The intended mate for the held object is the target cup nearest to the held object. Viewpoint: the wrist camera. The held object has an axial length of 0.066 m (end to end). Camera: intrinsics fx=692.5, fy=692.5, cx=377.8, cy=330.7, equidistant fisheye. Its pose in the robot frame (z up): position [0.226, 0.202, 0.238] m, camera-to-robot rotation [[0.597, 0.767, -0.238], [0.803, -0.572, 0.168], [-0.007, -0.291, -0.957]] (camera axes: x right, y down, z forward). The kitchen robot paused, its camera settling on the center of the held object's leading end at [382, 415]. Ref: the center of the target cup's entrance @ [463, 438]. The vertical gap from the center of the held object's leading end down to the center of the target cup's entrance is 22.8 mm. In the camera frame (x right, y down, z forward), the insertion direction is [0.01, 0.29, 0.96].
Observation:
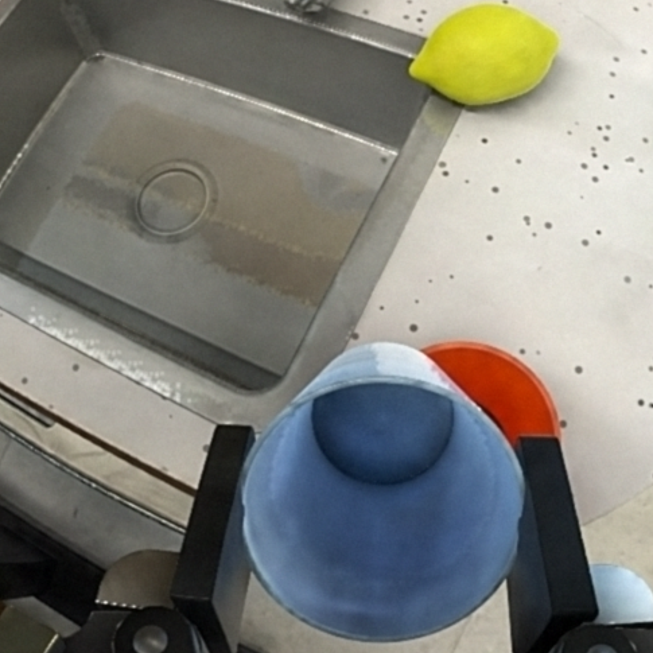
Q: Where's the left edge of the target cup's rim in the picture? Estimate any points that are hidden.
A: [368, 438]
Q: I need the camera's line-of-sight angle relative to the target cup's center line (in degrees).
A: 10
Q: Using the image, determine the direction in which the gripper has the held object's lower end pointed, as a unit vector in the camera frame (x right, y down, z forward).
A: [0.01, -0.14, 0.99]
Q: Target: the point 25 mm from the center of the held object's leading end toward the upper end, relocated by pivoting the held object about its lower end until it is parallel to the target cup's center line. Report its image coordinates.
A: [382, 395]
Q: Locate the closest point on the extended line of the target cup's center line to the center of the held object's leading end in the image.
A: [473, 425]
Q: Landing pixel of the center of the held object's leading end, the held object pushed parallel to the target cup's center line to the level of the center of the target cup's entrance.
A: [382, 429]
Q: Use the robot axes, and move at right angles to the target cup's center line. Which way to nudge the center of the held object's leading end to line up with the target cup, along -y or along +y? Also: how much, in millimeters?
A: 16.9 mm +y
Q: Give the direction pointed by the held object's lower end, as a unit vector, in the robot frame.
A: [-0.34, 0.26, -0.91]
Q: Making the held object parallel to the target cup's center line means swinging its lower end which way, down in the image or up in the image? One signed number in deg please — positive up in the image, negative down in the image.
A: -25
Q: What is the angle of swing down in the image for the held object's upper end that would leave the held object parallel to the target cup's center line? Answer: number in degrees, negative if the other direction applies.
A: -25
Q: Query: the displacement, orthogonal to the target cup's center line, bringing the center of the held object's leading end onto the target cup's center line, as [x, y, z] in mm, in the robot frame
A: [16.0, 16.9, 0.0]
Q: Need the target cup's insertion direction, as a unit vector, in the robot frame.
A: [0.00, 0.00, -1.00]
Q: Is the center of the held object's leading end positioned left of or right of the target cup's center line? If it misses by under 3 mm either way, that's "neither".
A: Left
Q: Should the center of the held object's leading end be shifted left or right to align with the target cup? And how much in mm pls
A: 23.1 mm right
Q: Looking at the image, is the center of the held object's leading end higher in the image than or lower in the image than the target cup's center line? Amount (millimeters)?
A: 2.8 mm higher
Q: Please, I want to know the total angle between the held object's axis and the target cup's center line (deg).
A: 25
